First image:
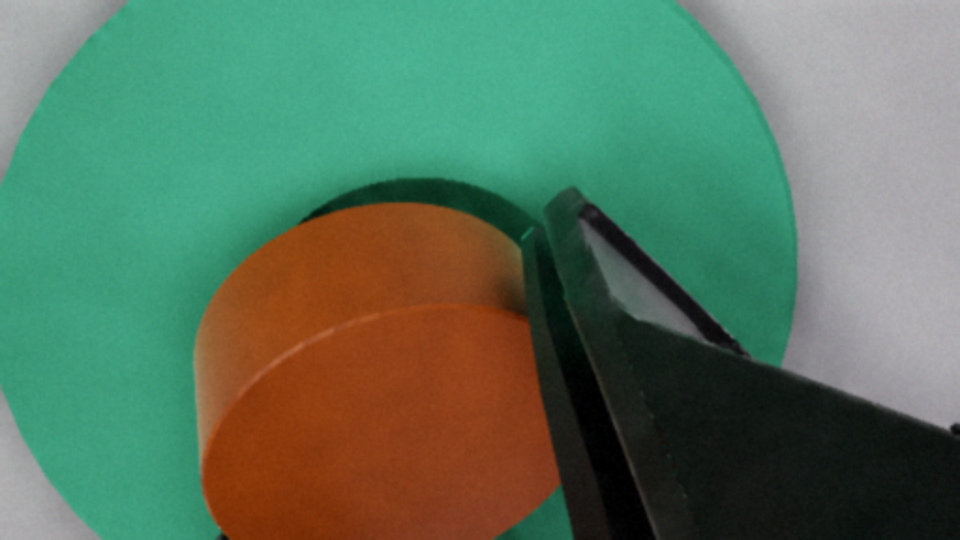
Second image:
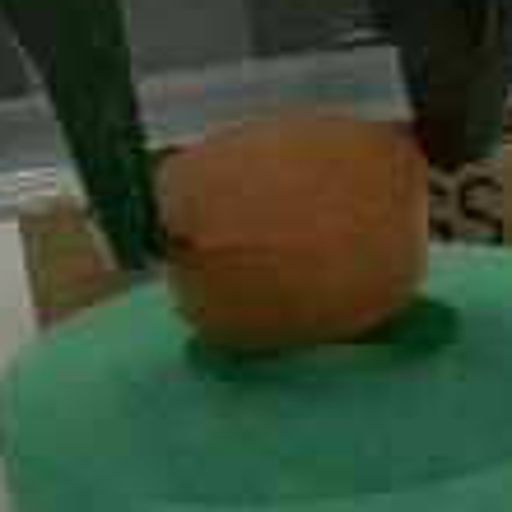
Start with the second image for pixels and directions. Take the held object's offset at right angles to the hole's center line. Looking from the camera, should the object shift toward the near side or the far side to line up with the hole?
Near side

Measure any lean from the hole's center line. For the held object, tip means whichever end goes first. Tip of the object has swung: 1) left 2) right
2

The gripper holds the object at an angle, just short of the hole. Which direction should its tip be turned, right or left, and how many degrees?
Left, 1.9 degrees

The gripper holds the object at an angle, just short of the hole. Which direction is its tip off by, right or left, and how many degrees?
Right, 1.9 degrees

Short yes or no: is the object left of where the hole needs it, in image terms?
Yes

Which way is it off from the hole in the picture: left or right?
Left

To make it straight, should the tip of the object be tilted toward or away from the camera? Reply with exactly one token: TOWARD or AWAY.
TOWARD
